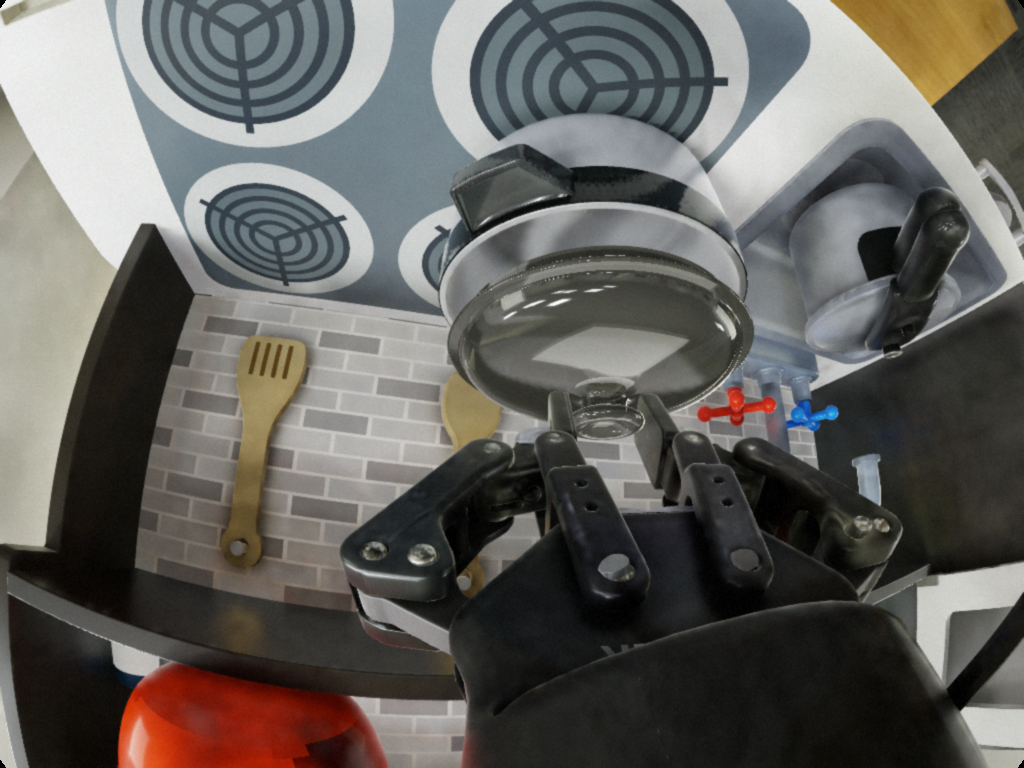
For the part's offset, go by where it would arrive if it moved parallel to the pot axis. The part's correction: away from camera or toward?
Toward the camera.

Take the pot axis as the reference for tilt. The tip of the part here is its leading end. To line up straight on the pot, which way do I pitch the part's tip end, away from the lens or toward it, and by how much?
Toward the lens, 4°

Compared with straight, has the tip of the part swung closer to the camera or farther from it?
farther

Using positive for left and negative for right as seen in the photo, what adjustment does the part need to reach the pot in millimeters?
+1.8 mm

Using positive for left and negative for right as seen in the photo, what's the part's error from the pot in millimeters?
-1.8 mm
